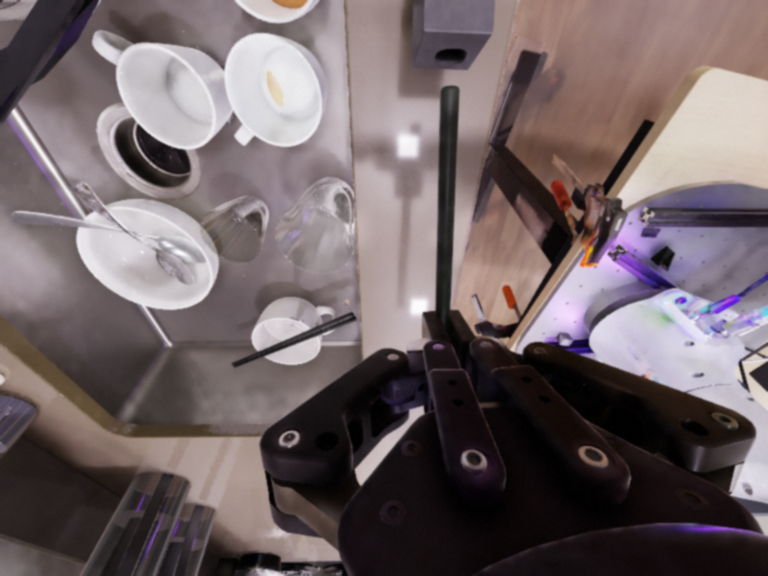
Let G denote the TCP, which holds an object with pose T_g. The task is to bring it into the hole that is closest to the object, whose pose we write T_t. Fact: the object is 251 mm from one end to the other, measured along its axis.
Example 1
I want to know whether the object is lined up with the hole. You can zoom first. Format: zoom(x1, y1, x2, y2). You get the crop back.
zoom(370, 0, 560, 190)
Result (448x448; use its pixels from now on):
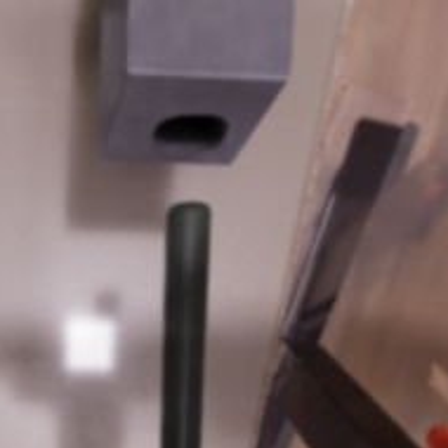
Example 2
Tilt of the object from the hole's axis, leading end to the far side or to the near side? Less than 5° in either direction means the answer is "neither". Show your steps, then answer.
If it were straight, the object would be seen about 69° from end-on
It's seen about 76° from end-on
Its tail end leans 76 - 69 = 7° to the far side, so its leading end points to the near side
Answer: Near side
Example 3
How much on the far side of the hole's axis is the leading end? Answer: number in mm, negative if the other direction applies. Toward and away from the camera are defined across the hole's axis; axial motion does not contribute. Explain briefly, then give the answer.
Leading end at (188, 205), hole at (189, 135)
Gap along the axis ≈ 14.6 mm
Pushed straight in, it lands at (191, 109)
Its miss has a component of 25.6 px to the near side
Scale that way ≈ 3.06 px/mm
Offset = 25.6 / 3.06 = 8.4 mm
Answer: -8.4
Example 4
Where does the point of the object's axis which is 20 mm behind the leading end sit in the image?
(184, 333)
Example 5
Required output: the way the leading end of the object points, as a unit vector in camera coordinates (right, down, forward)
[-0.03, -0.95, -0.31]
